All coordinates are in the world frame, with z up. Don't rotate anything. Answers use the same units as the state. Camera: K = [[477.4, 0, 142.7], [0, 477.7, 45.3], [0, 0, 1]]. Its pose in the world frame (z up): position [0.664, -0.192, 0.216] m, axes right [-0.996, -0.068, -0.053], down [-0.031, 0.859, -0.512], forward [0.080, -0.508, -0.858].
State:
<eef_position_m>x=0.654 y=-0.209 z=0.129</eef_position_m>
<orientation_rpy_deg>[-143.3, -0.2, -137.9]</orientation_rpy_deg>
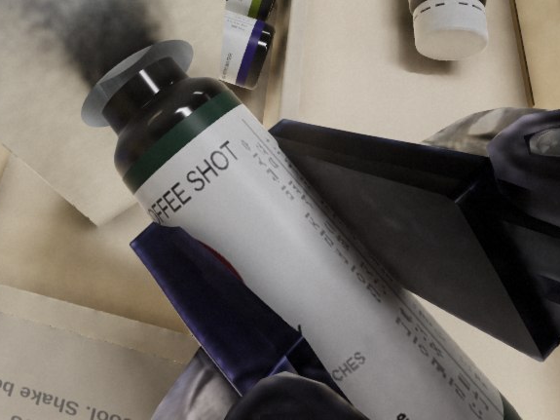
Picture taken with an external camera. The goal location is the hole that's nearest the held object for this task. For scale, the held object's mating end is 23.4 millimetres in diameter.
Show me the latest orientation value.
[-143.3, -0.2, -137.9]

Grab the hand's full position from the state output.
x=0.654 y=-0.209 z=0.129
